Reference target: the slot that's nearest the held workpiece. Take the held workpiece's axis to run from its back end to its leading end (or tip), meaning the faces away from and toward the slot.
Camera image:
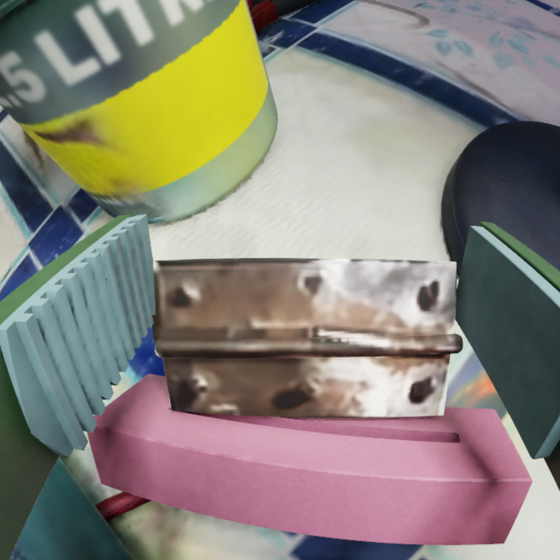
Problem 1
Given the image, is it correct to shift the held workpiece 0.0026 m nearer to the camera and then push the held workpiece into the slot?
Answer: Not yet. Turn the held workpiece 10.2° clockwise, as seen from its back end. Then make that move, and push it straight in.
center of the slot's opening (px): (309, 426)
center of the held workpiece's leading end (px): (308, 417)
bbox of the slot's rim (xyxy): [173, 403, 460, 442]
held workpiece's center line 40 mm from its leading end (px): (315, 255)
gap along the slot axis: 0.0009 m
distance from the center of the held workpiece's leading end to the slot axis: 0.0027 m
